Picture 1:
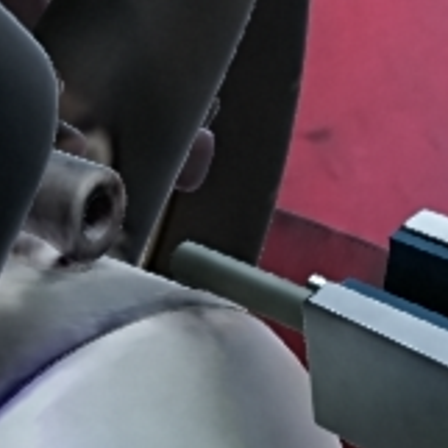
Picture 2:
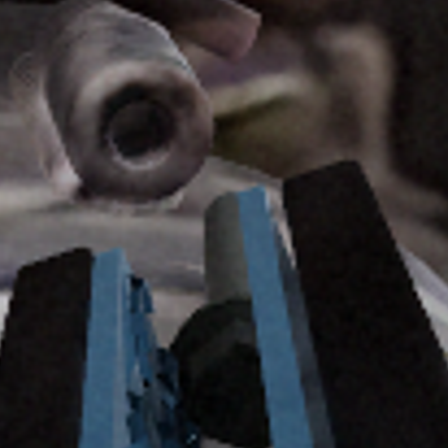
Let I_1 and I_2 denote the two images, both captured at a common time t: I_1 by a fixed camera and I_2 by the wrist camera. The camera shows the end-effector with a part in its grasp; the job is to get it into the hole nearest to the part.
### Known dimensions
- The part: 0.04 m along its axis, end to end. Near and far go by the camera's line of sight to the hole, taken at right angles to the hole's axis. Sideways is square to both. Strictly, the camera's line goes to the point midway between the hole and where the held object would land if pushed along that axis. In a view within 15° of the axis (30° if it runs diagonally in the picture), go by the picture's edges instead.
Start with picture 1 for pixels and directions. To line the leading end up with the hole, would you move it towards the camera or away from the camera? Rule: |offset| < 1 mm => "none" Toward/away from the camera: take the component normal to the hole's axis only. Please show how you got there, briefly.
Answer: Picture 1: leading end at [181, 259], hole at [98, 217]
Picture 2: leading end at [234, 219], hole at [140, 134]
Let g be the gap along the axis, d the offset away from picture 1's camera, and s the offset downward in picture 1
s ≈ 1.5 mm
In picture 1 it looks 13.7 mm out along the axis: 0.84 g + 0.55 d = 13.7
In picture 2 it looks 4.6 mm across the axis (right is positive): 0.68 d - 0.73 s = 4.6
Solving: g = 10.8 mm, d = 8.4 mm
Answer: towards

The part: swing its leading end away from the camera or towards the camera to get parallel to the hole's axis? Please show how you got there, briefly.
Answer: If it were straight, the part would be seen about 61° from end-on
It's seen about 50° from end-on
Its rear end leans 61 - 50 = 11° towards the camera, so its leading end points away from the camera
Answer: towards
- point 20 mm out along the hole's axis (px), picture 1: [211, 260]
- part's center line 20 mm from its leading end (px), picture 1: [283, 301]
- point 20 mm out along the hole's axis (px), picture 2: [177, 215]
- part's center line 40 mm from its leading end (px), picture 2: [249, 400]
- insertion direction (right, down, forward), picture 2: [-0.21, -0.35, 0.91]
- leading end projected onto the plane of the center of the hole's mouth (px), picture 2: [211, 176]
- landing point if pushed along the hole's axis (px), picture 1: [123, 237]

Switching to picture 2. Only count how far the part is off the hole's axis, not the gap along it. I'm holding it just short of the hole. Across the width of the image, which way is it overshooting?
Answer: To the right.

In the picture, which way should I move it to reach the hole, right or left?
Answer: left
